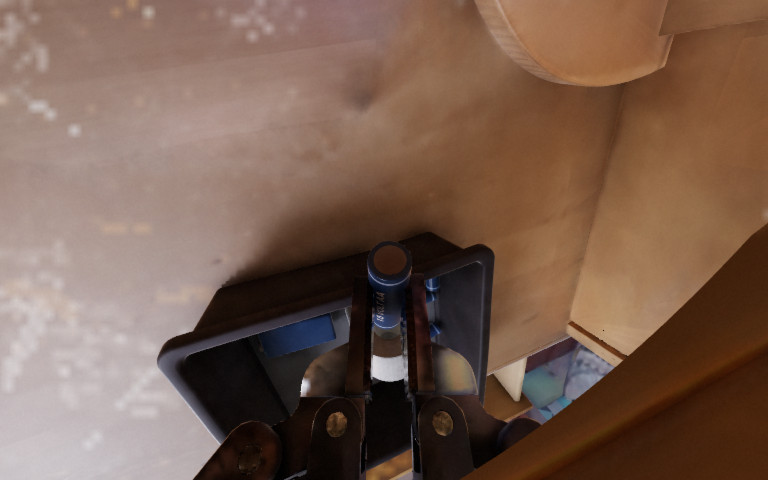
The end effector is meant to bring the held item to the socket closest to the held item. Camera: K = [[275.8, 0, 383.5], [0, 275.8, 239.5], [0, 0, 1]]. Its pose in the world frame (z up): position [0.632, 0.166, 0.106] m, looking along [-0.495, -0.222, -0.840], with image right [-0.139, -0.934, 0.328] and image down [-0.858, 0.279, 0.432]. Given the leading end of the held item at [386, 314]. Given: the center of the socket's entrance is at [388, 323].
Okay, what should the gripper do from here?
Swing the held item's back end 3 degrees left and 11 degrees away from the camera, pivoting on its leading end. Move the held item 3 mm away from the camera. Then push it straight in.
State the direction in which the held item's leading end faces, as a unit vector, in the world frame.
[-0.90, -0.01, -0.43]
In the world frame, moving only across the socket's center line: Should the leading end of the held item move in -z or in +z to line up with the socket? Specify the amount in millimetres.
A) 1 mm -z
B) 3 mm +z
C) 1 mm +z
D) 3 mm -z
D
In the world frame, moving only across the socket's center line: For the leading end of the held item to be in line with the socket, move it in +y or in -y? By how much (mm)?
-y, 1 mm
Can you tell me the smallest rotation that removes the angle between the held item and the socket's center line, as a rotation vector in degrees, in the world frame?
[0, 11, 0]
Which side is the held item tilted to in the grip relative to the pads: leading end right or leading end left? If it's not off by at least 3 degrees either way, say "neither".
neither
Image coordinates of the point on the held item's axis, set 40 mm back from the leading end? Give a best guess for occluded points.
[387, 270]
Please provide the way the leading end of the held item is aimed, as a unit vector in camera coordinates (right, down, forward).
[-0.01, 0.59, 0.81]
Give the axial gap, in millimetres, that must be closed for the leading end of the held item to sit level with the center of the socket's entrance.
13 mm
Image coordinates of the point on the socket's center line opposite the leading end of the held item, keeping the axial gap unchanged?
[386, 308]
